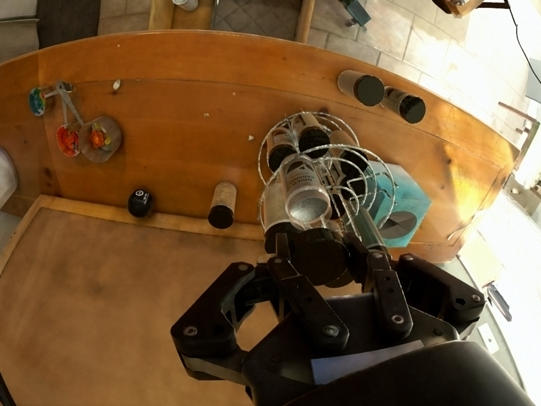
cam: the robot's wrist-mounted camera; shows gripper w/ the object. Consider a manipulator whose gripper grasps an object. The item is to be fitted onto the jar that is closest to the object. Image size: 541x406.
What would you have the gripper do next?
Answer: Tilt the object's rear end 8° farther from the camera, pivoting on its leading end. Shift the object 4 mm right and 11 mm farther from the camera. Then slide it straight on.
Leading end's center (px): [315, 253]
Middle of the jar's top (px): [310, 214]
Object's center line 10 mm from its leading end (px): [318, 262]
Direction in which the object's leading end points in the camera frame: [-0.01, -0.48, 0.88]
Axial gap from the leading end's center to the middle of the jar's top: 53 mm
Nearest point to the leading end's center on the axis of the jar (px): [323, 260]
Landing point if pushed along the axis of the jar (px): [304, 207]
